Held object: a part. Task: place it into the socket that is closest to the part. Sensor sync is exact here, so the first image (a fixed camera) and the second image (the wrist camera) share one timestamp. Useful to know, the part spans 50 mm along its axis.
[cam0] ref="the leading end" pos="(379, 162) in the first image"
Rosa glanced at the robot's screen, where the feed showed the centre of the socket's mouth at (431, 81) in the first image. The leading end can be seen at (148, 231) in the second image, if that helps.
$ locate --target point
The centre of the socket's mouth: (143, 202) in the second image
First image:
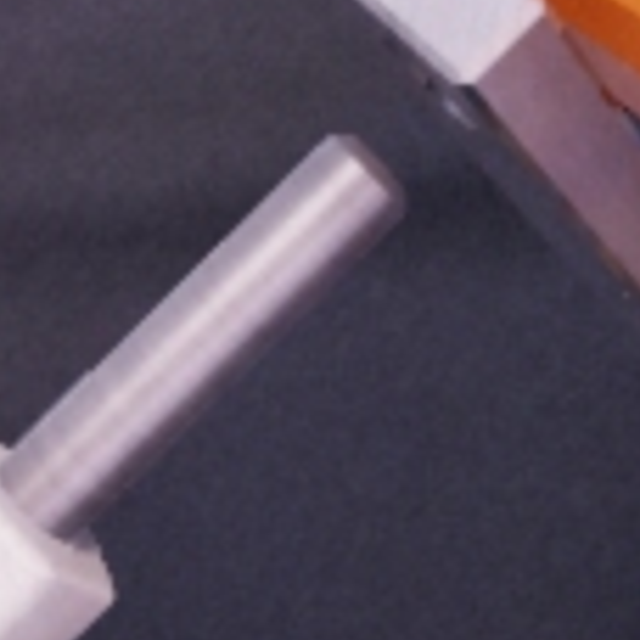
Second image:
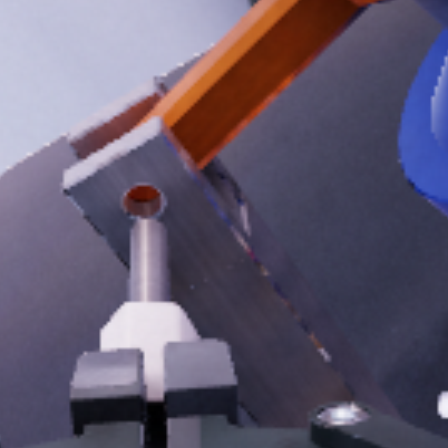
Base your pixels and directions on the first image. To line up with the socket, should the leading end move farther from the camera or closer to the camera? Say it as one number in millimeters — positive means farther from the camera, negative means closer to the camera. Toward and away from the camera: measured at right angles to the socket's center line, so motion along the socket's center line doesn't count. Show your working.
The first image: leading end at (379, 162), socket at (431, 81)
The second image: leading end at (148, 231), socket at (143, 202)
Let g be the gap along the axis, d the offset away from the first image's camera, and s the offset downward in the first image
s ≈ 1.2 mm
In the first image it looks 5.3 mm out along the axis: 1.0 g + 0.06 d = 5.3
In the second image it looks 4.8 mm out along the axis: 0.52 g + 0.85 d + 0.1 s = 4.8
Solving: g = 5.2 mm, d = 2.3 mm
=> -2.3
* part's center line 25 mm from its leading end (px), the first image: (69, 469)
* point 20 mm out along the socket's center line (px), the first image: (173, 336)
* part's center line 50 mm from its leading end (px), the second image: (149, 439)
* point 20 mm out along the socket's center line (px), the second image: (143, 269)
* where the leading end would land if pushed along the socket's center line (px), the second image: (148, 215)
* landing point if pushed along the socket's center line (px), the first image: (444, 98)
